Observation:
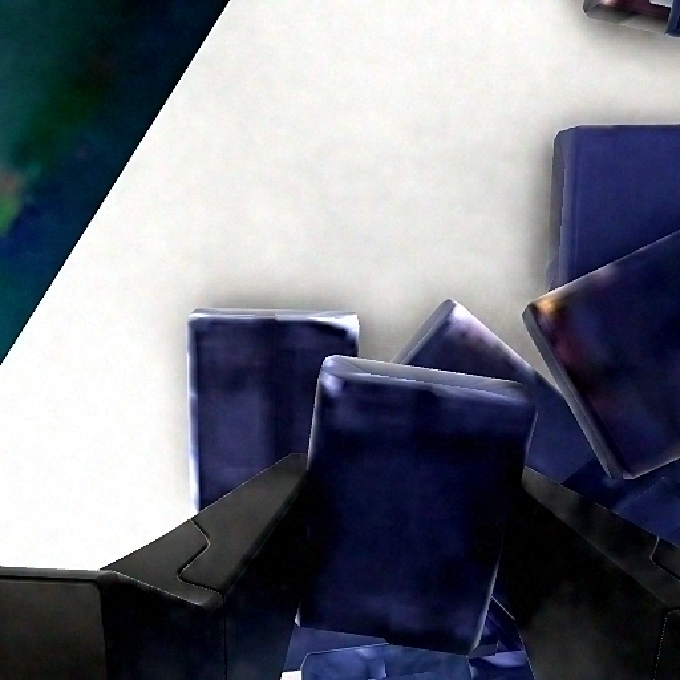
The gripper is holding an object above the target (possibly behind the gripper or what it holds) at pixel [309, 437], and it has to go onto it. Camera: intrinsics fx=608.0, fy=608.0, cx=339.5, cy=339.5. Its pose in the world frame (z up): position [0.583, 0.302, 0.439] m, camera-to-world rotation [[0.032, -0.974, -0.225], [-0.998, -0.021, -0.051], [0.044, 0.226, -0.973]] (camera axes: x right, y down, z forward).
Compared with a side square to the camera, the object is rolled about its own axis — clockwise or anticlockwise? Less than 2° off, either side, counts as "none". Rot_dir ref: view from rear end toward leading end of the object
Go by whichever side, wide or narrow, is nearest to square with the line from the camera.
clockwise
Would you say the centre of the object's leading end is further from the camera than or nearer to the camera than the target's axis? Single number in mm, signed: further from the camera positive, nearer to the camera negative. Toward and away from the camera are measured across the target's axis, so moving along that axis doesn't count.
+7
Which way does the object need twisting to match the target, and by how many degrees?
Counterclockwise, 6°
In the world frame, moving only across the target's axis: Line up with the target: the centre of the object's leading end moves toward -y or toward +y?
+y
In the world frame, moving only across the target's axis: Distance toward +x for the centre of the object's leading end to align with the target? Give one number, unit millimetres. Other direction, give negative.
+4
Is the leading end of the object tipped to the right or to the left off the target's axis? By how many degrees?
7° right
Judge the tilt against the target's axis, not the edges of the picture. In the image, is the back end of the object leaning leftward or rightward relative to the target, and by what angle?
Leftward, 7°
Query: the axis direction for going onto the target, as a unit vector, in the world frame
[0.00, 0.00, -1.00]
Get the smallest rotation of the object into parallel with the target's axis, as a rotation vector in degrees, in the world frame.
[7, 5, 0]
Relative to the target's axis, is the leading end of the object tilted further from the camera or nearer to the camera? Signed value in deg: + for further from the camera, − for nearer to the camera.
-3
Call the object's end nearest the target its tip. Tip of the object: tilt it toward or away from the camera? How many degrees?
Away, 3°
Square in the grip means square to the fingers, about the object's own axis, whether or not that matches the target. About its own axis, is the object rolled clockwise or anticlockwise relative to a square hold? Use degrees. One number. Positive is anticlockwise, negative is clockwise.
-6
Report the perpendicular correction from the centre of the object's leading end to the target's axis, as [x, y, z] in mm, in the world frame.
[3.6, 17.2, 0.0]
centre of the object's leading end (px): (404, 486)
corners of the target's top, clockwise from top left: (272, 323), (351, 325), (343, 541), (270, 541)
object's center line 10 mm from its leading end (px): (406, 518)
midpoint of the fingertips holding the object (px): (391, 486)
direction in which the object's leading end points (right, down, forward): [0.07, -0.30, 0.95]
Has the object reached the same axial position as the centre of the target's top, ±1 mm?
no
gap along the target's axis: 14 mm
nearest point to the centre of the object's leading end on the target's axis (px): (309, 466)
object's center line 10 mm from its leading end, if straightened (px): (413, 514)
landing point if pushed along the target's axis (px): (394, 455)
